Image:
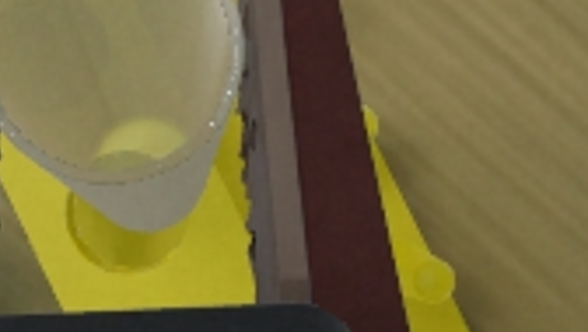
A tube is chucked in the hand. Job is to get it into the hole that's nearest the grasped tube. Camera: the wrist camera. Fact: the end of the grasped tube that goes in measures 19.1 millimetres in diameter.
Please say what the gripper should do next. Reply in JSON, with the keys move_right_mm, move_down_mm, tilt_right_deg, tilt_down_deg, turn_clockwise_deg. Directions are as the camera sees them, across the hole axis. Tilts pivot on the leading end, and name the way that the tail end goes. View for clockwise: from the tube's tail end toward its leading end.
{"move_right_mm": -4.1, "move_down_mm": 6.5, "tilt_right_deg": -1, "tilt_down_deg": 2, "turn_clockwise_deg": 0}
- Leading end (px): (147, 174)
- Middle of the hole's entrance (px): (126, 212)
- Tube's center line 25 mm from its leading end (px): (145, 167)
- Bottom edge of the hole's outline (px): (126, 275)
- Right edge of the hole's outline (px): (189, 212)
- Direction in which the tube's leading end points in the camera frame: [0.04, 0.12, 0.99]

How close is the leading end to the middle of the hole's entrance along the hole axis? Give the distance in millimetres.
Hard to tell from nearly end-on: roughly 3 to 40 mm. A side view would help.
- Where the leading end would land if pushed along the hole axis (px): (149, 175)
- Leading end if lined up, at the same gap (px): (123, 213)
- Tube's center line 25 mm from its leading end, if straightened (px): (143, 174)
